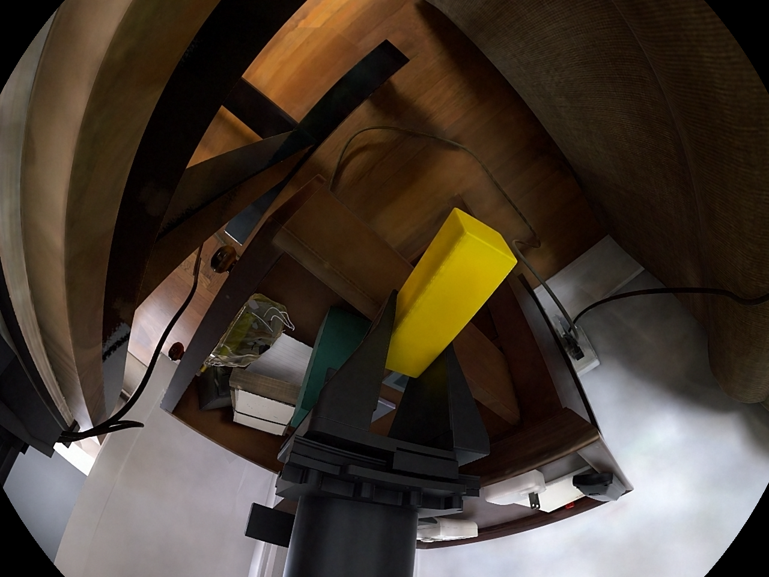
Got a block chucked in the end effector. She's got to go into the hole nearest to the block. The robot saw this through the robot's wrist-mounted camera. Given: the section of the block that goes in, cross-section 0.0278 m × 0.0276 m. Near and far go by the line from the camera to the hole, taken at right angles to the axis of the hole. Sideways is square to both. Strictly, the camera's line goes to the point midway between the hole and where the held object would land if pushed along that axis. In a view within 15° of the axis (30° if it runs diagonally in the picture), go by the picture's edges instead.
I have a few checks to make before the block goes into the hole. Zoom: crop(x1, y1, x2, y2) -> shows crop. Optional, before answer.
crop(210, 160, 570, 520)
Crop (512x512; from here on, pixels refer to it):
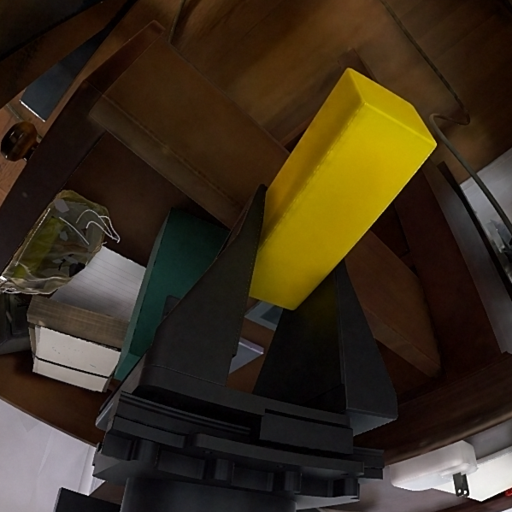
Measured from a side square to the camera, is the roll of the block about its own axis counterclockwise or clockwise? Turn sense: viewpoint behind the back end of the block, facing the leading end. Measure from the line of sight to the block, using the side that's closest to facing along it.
Counterclockwise
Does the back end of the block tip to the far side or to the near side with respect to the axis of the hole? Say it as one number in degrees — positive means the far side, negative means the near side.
-1
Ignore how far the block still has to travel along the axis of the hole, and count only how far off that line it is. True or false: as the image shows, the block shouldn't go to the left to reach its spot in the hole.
False
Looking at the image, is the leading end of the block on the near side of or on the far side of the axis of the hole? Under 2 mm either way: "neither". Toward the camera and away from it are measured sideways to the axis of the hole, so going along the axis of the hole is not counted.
Near side
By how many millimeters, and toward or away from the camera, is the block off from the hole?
14.7 mm toward the camera.
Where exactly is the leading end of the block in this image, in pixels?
(263, 274)
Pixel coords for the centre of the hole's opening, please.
(189, 326)
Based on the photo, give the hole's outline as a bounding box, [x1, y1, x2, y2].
[158, 296, 217, 357]
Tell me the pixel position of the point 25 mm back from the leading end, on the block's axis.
(296, 232)
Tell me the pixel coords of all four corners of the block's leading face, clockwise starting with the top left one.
(234, 237), (292, 260), (295, 312), (228, 290)
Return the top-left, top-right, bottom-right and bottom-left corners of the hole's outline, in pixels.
(169, 296), (217, 314), (211, 357), (158, 339)
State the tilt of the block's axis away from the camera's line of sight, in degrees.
49
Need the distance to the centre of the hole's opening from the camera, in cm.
22.9 cm
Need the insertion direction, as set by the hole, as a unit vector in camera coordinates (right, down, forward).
[-0.45, 0.72, 0.53]
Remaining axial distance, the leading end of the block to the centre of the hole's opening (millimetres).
73.9 mm
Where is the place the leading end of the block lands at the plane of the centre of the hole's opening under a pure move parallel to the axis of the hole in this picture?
(193, 357)
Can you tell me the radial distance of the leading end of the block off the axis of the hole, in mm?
18.9
